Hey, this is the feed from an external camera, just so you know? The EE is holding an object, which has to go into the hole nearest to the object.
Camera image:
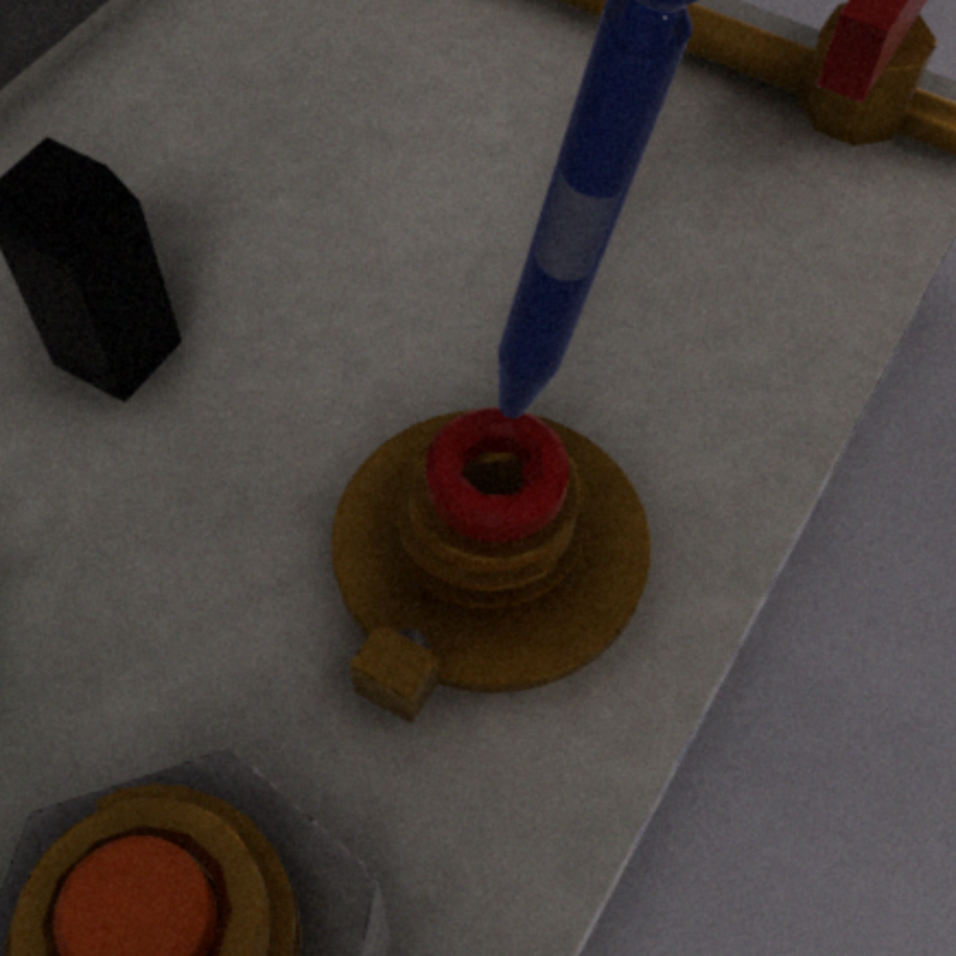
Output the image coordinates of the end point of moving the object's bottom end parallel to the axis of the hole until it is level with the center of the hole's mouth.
(510, 414)
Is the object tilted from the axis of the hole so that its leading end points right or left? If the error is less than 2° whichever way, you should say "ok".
Left
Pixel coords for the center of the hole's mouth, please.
(498, 459)
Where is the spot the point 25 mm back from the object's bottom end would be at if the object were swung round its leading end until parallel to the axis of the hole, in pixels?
(521, 269)
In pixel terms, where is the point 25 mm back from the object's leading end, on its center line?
(557, 275)
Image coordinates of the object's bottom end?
(511, 408)
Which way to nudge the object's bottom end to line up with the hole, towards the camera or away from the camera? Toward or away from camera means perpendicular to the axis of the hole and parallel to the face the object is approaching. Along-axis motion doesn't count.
Towards
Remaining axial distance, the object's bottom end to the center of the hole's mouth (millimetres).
1.4 mm
